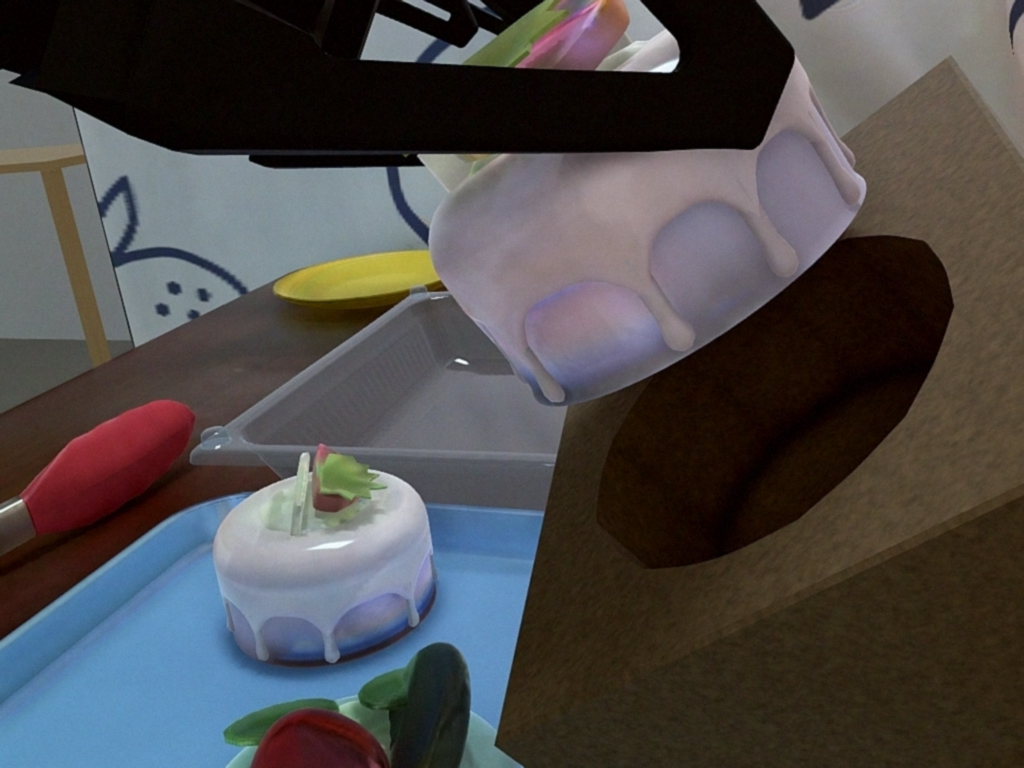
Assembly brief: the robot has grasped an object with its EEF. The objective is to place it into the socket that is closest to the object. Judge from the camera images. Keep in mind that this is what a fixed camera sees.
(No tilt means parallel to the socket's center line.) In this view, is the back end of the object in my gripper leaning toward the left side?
No
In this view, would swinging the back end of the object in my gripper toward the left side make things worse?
No
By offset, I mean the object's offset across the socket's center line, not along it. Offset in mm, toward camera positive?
-17.7 mm
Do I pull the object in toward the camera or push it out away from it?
Pull it in toward the camera, 17.7 mm.
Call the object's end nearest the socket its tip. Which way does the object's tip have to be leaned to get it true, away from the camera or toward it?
Away
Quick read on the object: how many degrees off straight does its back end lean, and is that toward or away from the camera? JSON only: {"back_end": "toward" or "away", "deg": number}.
{"back_end": "away", "deg": 6}
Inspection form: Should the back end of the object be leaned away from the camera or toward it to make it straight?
The back end should be leaned 6° toward the camera.
